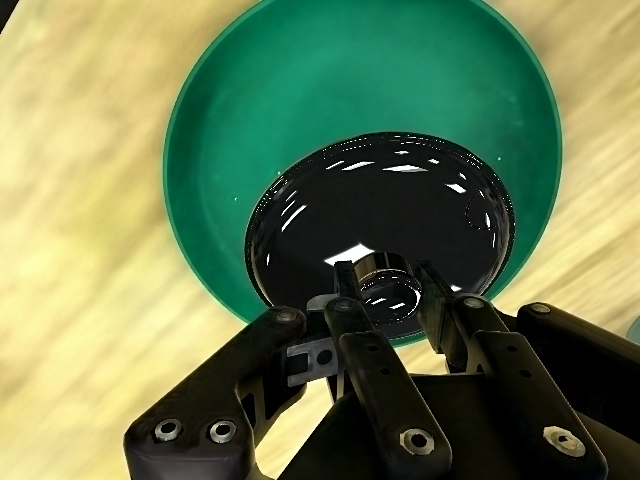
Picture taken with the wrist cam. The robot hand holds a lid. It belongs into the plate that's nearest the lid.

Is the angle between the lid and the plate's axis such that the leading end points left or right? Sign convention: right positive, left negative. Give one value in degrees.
4

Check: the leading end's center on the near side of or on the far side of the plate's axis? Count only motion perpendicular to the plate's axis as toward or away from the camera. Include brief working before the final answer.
Leading end at (377, 257), plate at (363, 204)
Gap along the axis ≈ 15.9 mm
Pushed straight in, it lands at (372, 241)
Its miss has a component of 38.1 px to the far side
Scale that way ≈ 1.86 px/mm
Offset = 38.1 / 1.86 = 20.5 mm
Final answer: Far side

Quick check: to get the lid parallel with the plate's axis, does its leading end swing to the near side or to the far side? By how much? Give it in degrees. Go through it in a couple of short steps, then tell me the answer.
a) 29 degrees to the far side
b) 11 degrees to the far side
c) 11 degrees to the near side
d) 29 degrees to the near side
If it were straight, the lid would be seen about 31° from end-on
It's seen about 42° from end-on
Its rear end leans 42 - 31 = 11° to the far side, so its leading end points to the near side
Final answer: b
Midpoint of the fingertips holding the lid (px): (382, 280)
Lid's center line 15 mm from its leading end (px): (382, 280)
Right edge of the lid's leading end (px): (514, 219)
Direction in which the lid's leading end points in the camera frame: [-0.03, -0.62, 0.78]
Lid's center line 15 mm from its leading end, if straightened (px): (383, 274)
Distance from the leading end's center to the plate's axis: 20.5 mm
